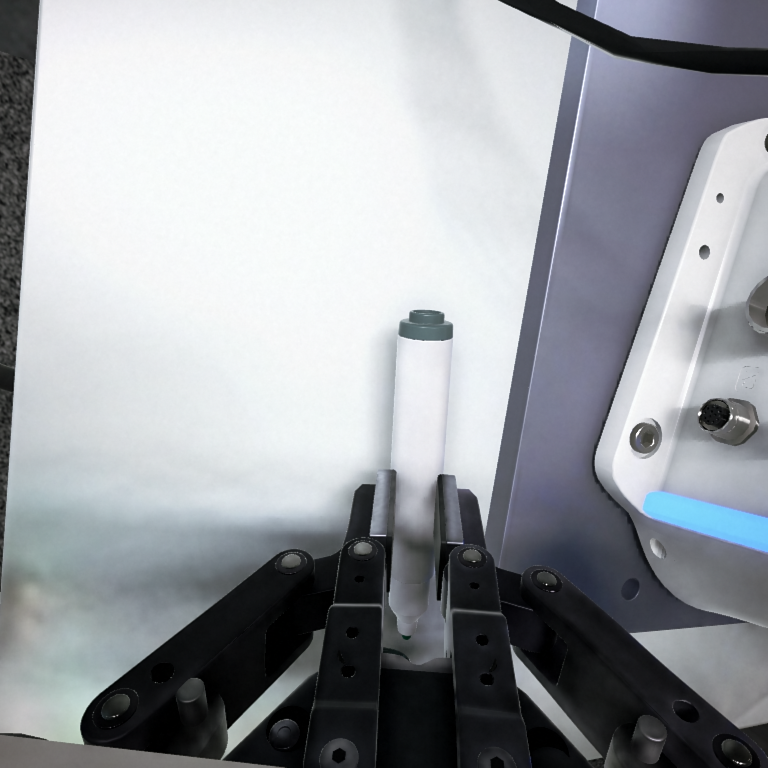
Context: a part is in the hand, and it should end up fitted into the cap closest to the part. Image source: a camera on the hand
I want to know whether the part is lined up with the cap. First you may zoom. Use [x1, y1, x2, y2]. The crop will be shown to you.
[330, 560, 470, 700]
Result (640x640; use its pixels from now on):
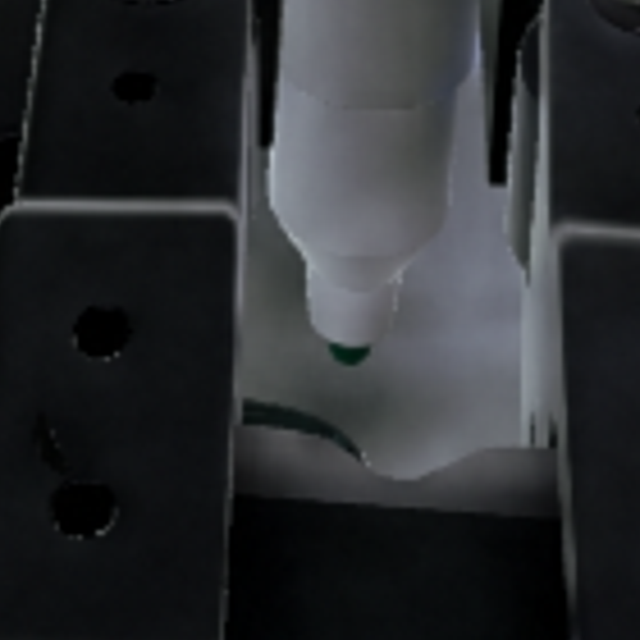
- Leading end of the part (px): (348, 358)
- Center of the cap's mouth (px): (270, 459)
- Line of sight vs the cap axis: 57.6 degrees
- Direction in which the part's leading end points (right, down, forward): [-0.04, 0.96, 0.27]
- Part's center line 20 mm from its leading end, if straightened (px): (379, 131)
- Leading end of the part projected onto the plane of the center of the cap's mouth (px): (333, 469)
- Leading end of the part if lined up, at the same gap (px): (285, 348)
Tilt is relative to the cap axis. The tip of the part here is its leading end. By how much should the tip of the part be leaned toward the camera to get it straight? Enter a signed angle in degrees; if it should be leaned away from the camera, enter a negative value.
10.6°
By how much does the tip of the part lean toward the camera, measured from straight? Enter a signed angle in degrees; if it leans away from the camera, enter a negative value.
-10.6°
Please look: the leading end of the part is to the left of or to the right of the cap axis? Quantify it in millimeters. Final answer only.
Right, 5 mm
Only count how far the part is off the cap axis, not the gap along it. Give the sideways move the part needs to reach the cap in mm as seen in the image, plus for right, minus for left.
-5 mm
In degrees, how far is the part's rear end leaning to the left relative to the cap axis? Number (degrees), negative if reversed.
3.6
